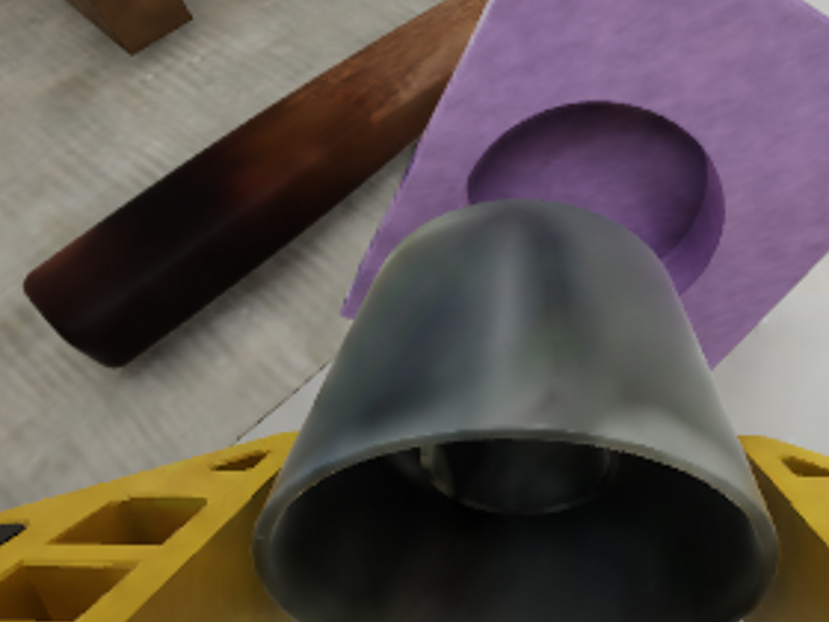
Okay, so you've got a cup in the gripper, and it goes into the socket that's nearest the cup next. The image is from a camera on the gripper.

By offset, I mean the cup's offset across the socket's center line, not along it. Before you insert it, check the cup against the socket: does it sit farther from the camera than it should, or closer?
Closer
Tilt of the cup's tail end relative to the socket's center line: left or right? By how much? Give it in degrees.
0°
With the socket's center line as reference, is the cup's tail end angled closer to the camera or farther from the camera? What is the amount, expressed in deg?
4° farther
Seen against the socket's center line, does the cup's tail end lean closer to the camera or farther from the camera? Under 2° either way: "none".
farther
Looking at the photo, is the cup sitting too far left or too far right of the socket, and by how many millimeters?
Too far left, 13.7 mm
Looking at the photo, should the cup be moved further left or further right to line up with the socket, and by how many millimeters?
Further right, 13.7 mm
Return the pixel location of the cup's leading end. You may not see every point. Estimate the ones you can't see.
(524, 319)
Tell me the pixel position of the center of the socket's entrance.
(591, 227)
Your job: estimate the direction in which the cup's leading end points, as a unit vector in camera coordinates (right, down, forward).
[0.00, -0.60, 0.80]
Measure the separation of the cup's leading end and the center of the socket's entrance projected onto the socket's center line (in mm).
34.3
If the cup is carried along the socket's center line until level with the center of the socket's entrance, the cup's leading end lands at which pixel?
(527, 215)
